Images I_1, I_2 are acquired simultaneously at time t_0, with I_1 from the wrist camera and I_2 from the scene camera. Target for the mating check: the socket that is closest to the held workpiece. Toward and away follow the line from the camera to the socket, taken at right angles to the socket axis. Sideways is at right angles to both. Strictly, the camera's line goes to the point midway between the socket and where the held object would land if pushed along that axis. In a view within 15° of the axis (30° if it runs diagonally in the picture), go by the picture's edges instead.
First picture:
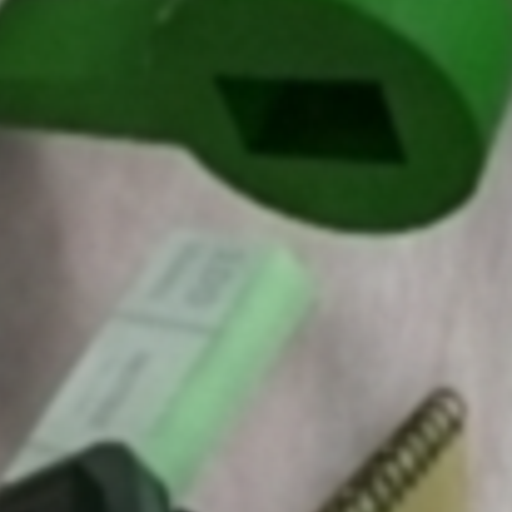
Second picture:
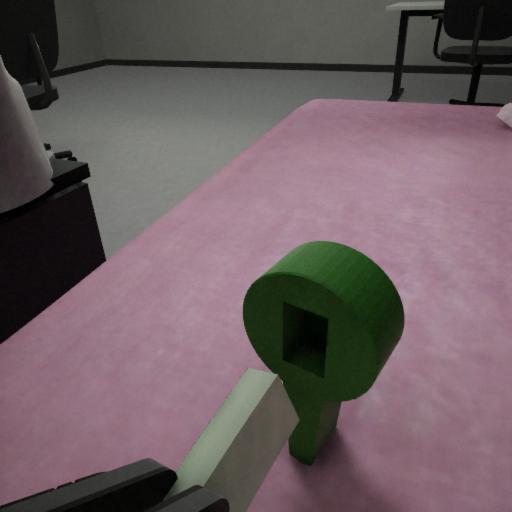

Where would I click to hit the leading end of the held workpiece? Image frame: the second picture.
[274, 394]
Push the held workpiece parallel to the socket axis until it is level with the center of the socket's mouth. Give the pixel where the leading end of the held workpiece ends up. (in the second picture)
[311, 348]
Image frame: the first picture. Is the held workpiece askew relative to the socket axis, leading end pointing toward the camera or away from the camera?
toward
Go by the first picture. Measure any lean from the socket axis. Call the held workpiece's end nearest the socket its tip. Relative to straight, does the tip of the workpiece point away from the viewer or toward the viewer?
toward
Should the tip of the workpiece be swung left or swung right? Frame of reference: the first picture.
It should be swung left.
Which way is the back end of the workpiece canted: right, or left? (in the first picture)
It's canted left.
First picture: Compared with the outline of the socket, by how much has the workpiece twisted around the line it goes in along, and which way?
Anticlockwise, 15°.
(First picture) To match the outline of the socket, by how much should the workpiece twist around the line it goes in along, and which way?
Clockwise, 15°.
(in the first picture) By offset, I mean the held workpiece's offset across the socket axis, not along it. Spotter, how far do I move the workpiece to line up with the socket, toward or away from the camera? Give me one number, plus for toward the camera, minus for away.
+3.3 mm
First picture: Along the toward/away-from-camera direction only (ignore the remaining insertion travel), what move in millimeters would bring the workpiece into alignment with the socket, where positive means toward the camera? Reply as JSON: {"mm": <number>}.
{"mm": 3.3}
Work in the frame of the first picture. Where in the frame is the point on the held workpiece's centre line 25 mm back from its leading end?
[139, 424]
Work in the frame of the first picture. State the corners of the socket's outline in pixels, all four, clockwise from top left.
[211, 75], [380, 82], [408, 165], [247, 154]
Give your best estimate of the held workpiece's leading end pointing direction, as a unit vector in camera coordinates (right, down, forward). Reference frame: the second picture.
[0.50, -0.61, 0.62]
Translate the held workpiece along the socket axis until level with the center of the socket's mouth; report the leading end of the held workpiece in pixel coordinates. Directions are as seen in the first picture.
[304, 134]
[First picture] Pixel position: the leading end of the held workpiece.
[245, 258]
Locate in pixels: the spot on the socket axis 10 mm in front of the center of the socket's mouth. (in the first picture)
[283, 176]
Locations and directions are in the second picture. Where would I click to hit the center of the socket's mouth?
[303, 340]
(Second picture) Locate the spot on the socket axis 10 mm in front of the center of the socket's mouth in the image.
[286, 360]
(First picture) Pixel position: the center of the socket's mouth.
[310, 120]
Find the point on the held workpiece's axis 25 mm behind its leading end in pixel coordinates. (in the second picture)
[224, 478]
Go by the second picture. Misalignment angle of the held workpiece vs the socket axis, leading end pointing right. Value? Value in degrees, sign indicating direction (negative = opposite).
-8
